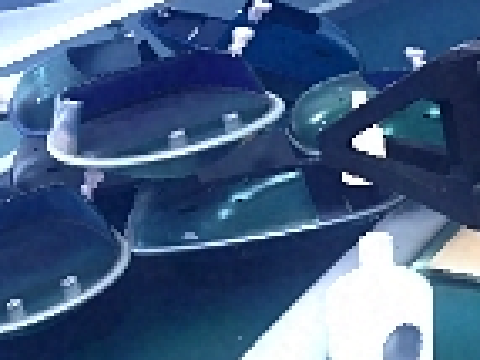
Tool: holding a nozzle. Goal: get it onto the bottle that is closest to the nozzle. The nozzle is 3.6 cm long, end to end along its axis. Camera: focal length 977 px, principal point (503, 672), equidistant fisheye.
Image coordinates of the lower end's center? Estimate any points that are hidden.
(365, 177)

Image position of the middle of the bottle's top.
(374, 238)

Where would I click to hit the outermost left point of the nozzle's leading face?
(343, 179)

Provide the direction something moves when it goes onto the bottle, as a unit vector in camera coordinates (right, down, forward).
[0.00, 0.67, 0.74]

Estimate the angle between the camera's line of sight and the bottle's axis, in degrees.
68

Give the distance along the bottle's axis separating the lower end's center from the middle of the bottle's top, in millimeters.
28.9

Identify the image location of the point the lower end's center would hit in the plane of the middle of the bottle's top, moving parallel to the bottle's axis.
(370, 241)

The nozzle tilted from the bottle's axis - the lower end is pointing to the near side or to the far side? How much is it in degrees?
1° to the near side

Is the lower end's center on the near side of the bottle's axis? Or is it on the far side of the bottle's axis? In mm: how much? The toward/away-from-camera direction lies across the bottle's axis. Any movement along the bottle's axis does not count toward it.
Can't tell exactly from this view: somewhere between 13.0 mm to the near side and 4.0 mm to the far side. I'd look again from closer, or from another side.
